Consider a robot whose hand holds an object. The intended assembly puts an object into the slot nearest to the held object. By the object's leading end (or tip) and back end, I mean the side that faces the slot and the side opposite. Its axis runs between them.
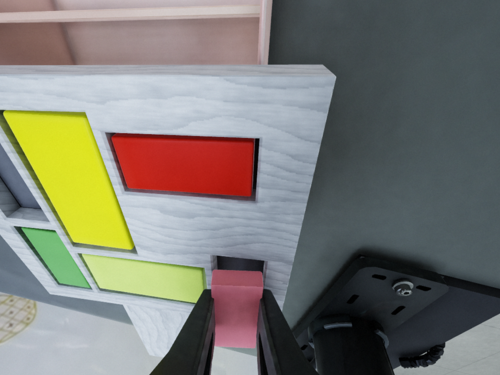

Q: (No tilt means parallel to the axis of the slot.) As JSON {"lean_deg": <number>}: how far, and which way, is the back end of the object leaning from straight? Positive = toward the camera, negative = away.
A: {"lean_deg": 5}
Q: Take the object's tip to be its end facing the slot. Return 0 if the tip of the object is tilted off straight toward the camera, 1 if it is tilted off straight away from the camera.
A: 1
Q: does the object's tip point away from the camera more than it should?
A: yes
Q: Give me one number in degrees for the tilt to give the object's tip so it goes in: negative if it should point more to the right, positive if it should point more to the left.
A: -6°
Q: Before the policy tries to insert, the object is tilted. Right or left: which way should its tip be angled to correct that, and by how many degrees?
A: Right, 6 degrees
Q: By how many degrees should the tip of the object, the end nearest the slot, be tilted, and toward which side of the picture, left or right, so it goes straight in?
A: 6° to the right
